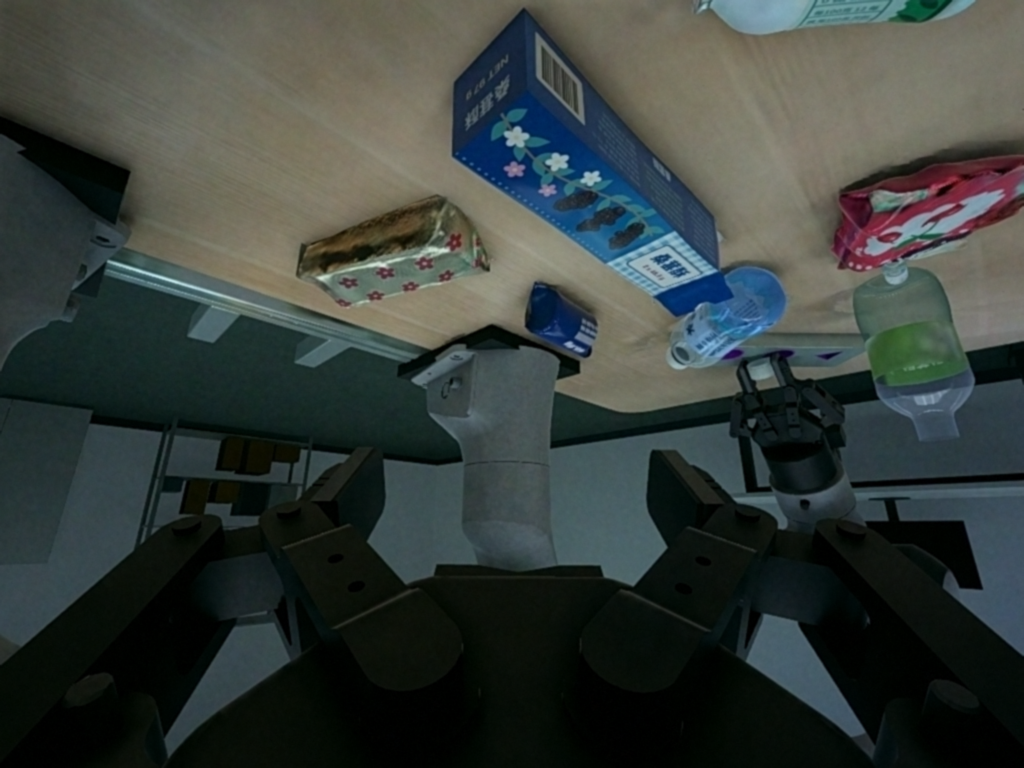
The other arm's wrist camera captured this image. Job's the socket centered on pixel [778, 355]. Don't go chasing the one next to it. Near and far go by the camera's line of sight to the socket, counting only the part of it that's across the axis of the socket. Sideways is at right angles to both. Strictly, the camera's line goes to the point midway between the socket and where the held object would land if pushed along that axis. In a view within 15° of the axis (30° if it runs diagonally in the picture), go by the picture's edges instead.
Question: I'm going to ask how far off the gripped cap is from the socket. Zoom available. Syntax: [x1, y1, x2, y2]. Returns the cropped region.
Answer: [710, 300, 840, 430]
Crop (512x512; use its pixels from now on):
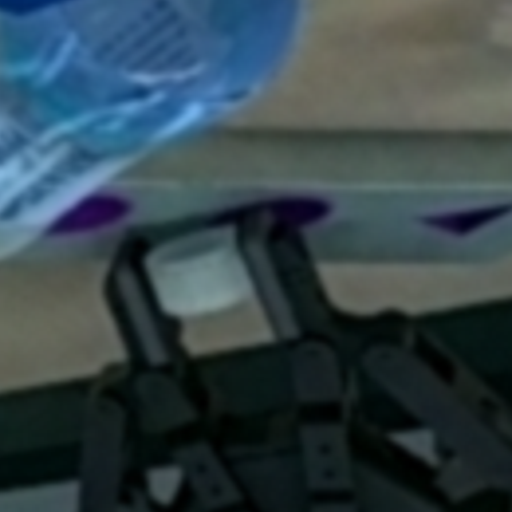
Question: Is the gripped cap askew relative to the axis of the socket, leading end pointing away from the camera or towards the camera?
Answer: Towards
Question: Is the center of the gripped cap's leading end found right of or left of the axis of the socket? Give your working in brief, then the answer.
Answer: Leading end at (195, 245), socket at (269, 217)
Gap along the axis ≈ 8.8 mm
Pushed straight in, it lands at (191, 219)
Its miss has a component of 77.2 px left
Scale that way ≈ 3.6 px/mm
Offset = 77.2 / 3.6 = 21.4 mm
=> Left
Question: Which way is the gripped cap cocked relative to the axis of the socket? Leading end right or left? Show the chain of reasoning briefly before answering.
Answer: Leading end at (195, 245)
10 mm back along its center line: (205, 273)
If it were straight, that would be at (200, 274)
The difference has a component of 5.2 px right
At about 3.59 px/mm, that's 5.2 / 3.59 = 1.4 mm
Its back end leans asin(1.4 / 10) = 8° that way, so its leading end points left
=> Left
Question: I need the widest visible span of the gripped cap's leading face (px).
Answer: 108
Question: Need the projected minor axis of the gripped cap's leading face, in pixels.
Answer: 25
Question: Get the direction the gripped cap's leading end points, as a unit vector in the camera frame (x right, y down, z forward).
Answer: [-0.40, -0.91, -0.12]
